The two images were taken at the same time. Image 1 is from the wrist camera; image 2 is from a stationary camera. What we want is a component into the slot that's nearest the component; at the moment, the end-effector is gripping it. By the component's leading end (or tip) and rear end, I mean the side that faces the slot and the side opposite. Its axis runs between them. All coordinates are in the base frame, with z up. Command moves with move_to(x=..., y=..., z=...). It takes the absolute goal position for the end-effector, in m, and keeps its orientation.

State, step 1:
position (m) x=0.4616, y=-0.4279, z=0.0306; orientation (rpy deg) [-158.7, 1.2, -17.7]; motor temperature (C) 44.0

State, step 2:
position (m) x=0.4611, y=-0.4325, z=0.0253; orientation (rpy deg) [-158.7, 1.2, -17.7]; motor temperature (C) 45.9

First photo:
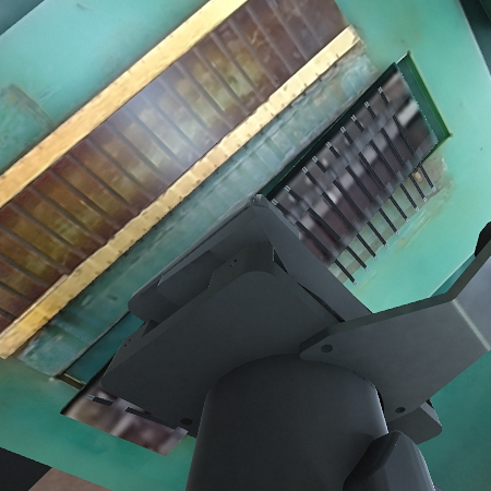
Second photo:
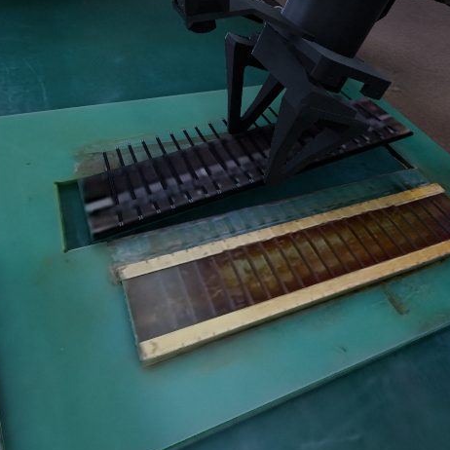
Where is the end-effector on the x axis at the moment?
0.4611
